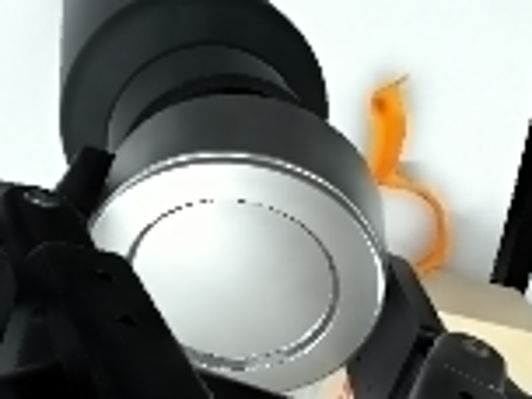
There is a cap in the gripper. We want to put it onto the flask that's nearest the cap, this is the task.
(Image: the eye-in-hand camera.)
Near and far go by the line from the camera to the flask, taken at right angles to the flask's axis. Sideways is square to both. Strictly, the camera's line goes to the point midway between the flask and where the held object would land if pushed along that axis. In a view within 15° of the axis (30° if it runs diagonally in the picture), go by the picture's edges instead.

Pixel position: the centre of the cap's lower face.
(240, 220)
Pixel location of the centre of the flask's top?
(222, 180)
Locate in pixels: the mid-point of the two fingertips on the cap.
(232, 239)
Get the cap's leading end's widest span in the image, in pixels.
284 px
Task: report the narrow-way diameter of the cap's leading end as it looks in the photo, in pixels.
233 px
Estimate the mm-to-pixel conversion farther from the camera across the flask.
4.2
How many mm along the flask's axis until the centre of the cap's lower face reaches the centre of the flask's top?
22.0 mm
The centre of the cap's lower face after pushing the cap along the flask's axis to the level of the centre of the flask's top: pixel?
(222, 179)
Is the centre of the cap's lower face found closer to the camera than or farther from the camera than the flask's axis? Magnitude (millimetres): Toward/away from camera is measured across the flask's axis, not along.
Closer, 0.3 mm
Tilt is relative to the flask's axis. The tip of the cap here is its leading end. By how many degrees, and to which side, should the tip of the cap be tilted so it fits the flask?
18° to the left
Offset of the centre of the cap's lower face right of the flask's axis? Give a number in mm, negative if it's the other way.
0.0
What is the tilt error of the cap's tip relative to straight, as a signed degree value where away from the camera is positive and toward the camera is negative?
-4°
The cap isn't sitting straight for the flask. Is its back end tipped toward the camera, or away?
Away
